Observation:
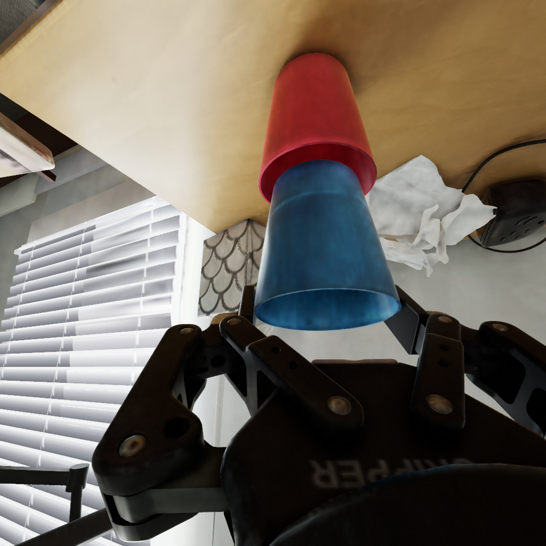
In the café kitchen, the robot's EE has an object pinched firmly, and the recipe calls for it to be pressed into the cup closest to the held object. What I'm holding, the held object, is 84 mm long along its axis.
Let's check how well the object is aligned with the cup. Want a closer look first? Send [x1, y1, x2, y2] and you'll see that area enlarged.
[190, 70, 490, 370]
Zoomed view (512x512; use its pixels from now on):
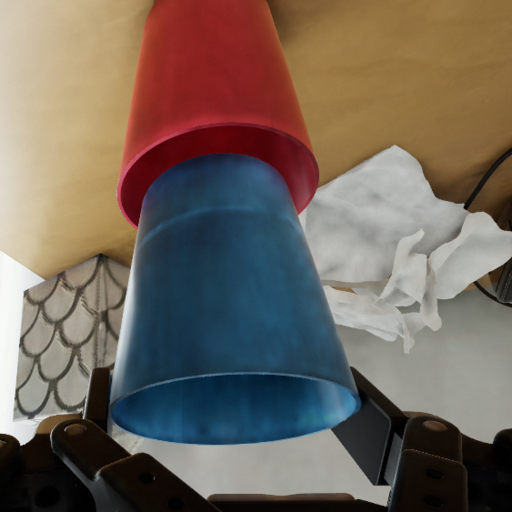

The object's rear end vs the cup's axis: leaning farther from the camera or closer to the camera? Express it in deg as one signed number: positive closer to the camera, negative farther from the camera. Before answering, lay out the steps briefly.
Leading end at (214, 209)
50 mm back along its center line: (222, 323)
If it were straight, that would be at (220, 330)
The difference has a component of 5.9 px closer to the camera
At about 0.99 px/mm, that's 5.9 / 0.99 = 6.0 mm
Its rear end leans asin(6.0 / 50) = 7° that way, so its leading end points farther from the camera
Answer: +7

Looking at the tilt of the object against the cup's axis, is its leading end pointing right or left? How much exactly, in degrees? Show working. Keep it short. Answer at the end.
Leading end at (214, 209)
50 mm back along its center line: (222, 323)
If it were straight, that would be at (220, 330)
The difference has a component of 1.8 px right
At about 2.89 px/mm, that's 1.8 / 2.89 = 0.6 mm
Its rear end leans asin(0.6 / 50) = 1° that way, so its leading end points left
Answer: 1° left
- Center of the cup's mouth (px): (215, 197)
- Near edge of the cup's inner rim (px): (211, 126)
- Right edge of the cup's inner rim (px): (314, 186)
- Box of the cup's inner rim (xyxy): [121, 126, 315, 245]
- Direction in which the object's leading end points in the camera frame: [0.01, -0.91, 0.42]
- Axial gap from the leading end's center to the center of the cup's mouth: 4.8 mm
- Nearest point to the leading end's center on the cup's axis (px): (215, 207)
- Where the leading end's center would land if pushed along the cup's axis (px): (213, 198)
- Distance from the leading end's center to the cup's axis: 1.2 mm
